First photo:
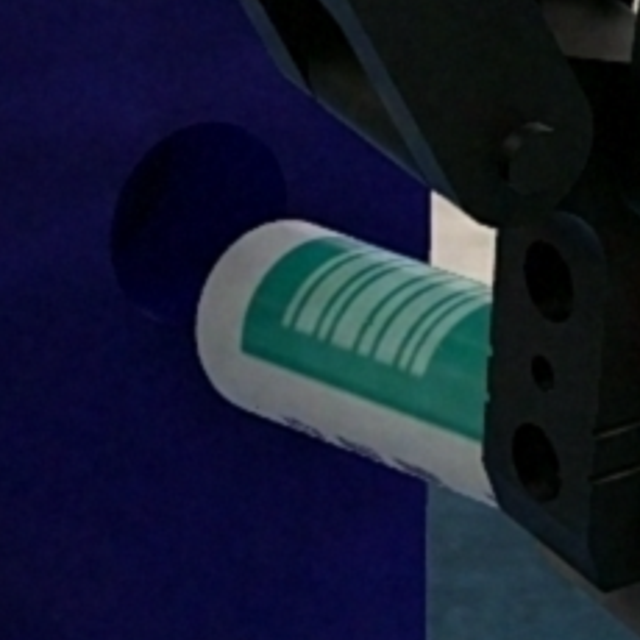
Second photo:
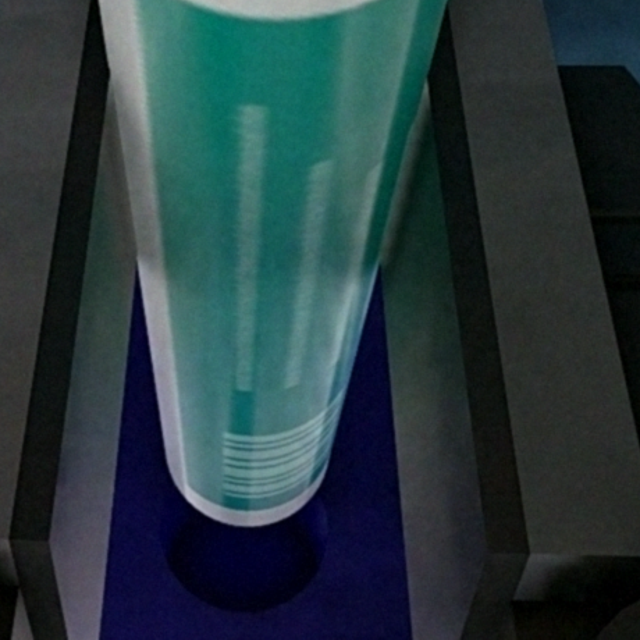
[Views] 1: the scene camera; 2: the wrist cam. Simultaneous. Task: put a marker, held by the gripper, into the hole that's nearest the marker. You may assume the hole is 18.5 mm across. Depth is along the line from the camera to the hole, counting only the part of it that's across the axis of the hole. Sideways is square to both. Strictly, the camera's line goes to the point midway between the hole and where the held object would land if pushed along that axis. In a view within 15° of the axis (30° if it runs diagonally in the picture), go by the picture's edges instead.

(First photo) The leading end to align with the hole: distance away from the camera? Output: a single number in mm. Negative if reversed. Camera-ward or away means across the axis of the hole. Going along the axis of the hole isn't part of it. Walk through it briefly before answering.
The first photo: leading end at [276, 315], hole at [199, 223]
The second photo: leading end at [246, 445], hole at [243, 526]
Let g be the gap along the axis, d the offset away from the first photo's camera, and s the offset downward in the first photo
s ≈ 4.2 mm
In the first photo it looks 9.5 mm out along the axis: 0.61 g + 0.79 d = 9.5
In the second photo it looks 0.3 mm across the axis (right is positive): -0.81 d + 0.58 s = 0.3
Solving: g = 12.2 mm, d = 2.6 mm
Final answer: -2.6
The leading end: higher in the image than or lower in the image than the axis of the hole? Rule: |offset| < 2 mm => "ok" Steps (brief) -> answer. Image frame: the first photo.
Leading end at [276, 315], hole at [199, 223]
Gap along the axis ≈ 12.1 mm
Pushed straight in, it lands at [200, 277]
Its miss has a component of 47.5 px down in the image
Scale that way ≈ 11.43 px/mm
Offset = 47.5 / 11.43 = 4.2 mm
Final answer: Lower
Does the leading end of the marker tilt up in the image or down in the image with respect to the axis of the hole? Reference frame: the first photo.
Down
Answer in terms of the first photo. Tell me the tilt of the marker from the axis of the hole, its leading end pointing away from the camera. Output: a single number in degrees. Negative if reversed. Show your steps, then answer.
Leading end at [276, 315]
20 mm back along its center line: [406, 363]
If it were straight, that would be at [409, 382]
The difference has a component of 10.5 px toward the camera
At about 9.17 px/mm, that's 10.5 / 9.17 = 1.1 mm
Its rear end leans asin(1.1 / 20) = 3° that way, so its leading end points away from the camera
Final answer: 3
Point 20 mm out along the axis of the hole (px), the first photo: [328, 287]
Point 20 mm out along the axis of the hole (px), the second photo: [244, 465]
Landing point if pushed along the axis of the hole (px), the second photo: [246, 483]
